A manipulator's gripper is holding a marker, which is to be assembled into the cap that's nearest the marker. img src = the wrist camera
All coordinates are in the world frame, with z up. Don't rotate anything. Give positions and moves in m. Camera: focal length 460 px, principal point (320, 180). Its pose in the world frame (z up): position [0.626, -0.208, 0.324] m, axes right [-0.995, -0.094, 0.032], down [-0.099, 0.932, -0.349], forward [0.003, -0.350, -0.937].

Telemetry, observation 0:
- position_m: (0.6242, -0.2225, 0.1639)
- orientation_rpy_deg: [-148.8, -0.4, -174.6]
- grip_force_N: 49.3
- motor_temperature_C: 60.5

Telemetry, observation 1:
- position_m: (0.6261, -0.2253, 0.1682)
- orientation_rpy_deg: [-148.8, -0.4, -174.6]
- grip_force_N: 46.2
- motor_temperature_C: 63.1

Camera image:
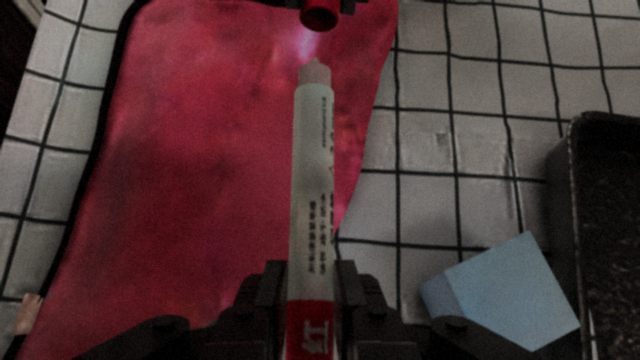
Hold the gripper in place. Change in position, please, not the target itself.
(0.0000, 0.0000, 0.0000)
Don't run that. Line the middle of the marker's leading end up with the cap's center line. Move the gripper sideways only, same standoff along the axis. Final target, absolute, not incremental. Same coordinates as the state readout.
(0.6262, -0.2253, 0.1676)
